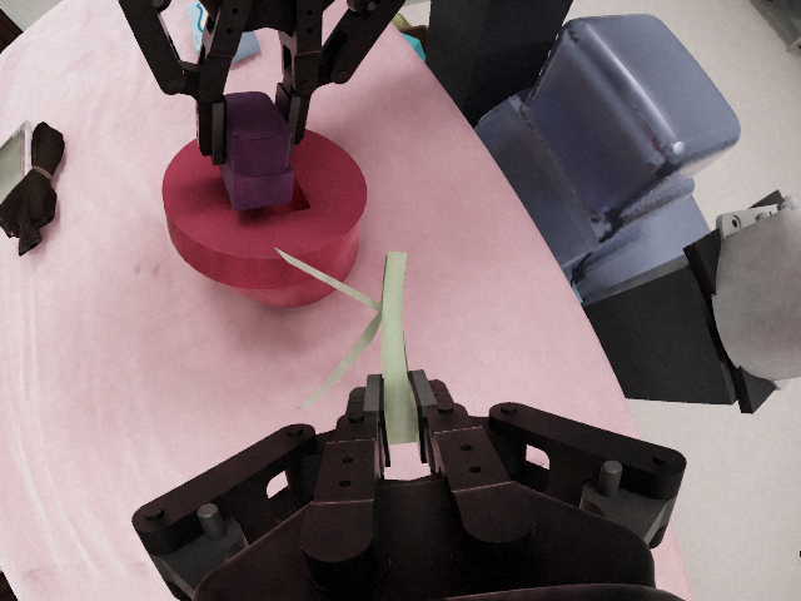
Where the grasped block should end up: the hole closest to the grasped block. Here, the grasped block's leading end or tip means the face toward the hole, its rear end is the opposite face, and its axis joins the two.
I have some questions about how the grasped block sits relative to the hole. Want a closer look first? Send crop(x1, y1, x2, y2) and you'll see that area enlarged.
crop(130, 80, 370, 320)
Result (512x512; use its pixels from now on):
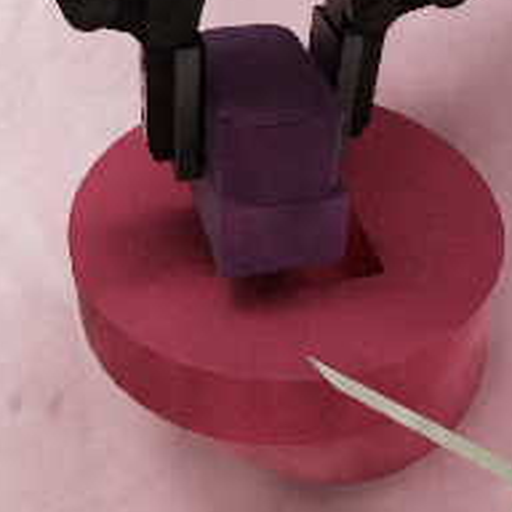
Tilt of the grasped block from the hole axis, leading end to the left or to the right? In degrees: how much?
1.6 deg right
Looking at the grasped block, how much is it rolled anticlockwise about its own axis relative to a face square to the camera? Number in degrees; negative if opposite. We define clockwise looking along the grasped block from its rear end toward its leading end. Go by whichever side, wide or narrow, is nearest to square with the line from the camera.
14.5
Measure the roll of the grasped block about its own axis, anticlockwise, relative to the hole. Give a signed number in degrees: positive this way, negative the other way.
-0.3
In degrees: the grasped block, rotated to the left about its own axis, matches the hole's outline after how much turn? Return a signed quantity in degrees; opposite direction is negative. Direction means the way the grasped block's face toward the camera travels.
-0.3
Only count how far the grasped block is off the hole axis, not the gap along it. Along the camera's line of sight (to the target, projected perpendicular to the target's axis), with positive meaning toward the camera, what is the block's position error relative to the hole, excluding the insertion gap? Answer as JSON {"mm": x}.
{"mm": 8}
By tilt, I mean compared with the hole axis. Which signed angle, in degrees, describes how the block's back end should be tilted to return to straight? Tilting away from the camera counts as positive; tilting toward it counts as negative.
-5.9°
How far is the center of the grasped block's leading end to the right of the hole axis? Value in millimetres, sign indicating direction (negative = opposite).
-10
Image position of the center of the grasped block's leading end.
[254, 200]
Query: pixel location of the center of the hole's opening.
[289, 204]
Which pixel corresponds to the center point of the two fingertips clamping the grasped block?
[255, 133]
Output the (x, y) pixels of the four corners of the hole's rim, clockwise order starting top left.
[206, 146], [315, 131], [386, 273], [258, 296]
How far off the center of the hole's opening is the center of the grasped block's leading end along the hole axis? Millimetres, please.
7 mm
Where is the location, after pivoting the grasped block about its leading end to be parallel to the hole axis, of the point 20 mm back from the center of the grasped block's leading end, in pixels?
[258, 140]
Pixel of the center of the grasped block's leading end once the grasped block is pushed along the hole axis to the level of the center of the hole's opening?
[253, 220]
